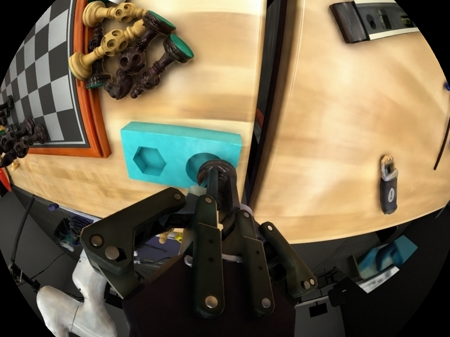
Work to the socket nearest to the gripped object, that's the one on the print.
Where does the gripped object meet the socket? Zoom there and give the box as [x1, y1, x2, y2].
[170, 110, 270, 210]
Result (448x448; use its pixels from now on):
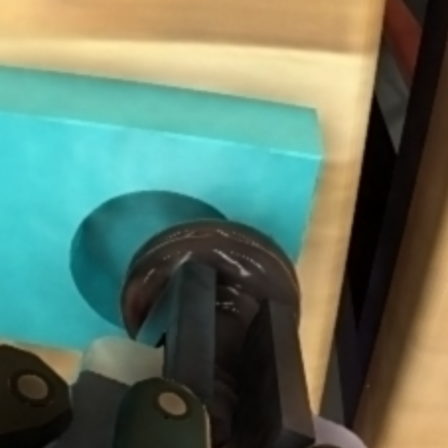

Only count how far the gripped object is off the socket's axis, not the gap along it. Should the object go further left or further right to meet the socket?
left

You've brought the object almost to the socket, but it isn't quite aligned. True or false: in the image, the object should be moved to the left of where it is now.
True

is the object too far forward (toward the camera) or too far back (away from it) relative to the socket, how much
too far forward, 2 mm

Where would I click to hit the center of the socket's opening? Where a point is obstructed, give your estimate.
(158, 269)

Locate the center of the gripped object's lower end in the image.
(212, 286)

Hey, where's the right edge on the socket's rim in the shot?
(250, 281)

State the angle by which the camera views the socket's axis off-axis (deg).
37

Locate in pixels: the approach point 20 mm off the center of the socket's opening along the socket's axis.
(147, 329)

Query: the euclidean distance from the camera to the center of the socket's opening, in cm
16.0 cm

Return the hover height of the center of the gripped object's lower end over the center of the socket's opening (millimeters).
7

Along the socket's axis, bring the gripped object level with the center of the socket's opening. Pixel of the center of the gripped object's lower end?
(214, 267)
